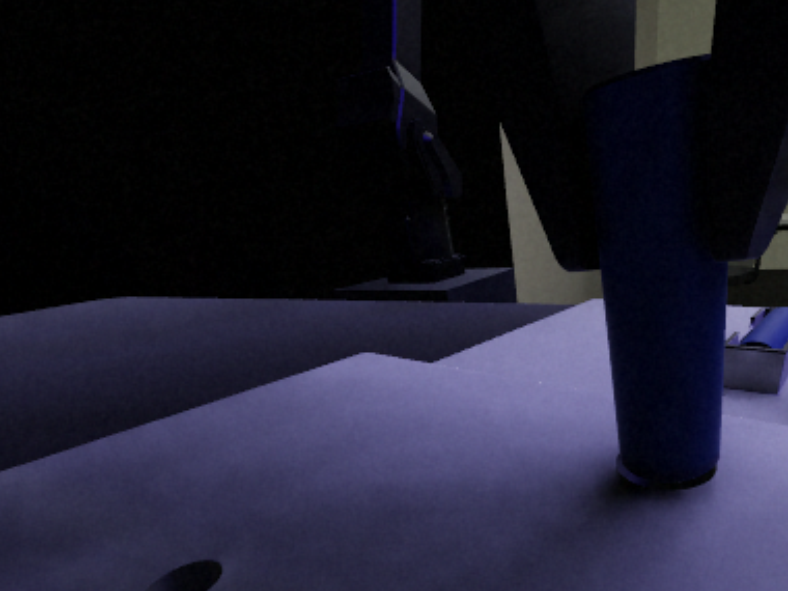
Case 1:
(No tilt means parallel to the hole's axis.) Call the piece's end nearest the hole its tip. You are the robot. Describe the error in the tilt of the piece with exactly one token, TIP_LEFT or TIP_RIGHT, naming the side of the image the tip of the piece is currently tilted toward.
TIP_RIGHT

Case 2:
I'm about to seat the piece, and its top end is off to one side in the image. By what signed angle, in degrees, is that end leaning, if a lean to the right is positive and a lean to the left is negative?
-5°

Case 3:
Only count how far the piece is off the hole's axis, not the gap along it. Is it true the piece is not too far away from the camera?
Yes

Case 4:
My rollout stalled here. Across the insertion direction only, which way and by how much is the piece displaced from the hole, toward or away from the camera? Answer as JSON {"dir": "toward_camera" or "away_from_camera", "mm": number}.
{"dir": "toward_camera", "mm": 2.0}

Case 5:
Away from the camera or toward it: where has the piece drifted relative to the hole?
Toward it

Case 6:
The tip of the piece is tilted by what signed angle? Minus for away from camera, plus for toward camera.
-5°

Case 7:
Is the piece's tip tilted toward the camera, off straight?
No.

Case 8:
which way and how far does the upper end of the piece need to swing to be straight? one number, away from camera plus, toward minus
+5°
